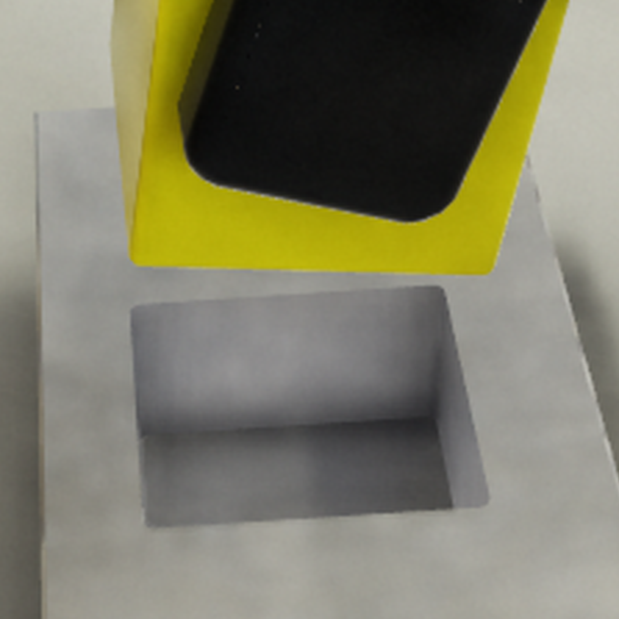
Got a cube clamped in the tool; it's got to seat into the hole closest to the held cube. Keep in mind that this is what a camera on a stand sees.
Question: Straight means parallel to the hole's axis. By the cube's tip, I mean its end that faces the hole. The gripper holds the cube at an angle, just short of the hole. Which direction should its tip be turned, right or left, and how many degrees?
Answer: Right, 8 degrees

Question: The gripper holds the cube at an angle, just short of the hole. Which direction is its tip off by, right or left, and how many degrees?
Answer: Left, 8 degrees

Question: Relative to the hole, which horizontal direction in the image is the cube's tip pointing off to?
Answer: Left

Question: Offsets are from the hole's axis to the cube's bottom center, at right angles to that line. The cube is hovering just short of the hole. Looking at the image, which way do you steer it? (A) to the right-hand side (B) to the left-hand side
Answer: A

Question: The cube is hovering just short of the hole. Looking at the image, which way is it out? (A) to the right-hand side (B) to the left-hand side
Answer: B

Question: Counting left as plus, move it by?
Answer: -0.8 mm

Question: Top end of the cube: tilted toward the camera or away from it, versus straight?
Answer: Toward

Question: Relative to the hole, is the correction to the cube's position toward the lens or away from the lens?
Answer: Away from the lens
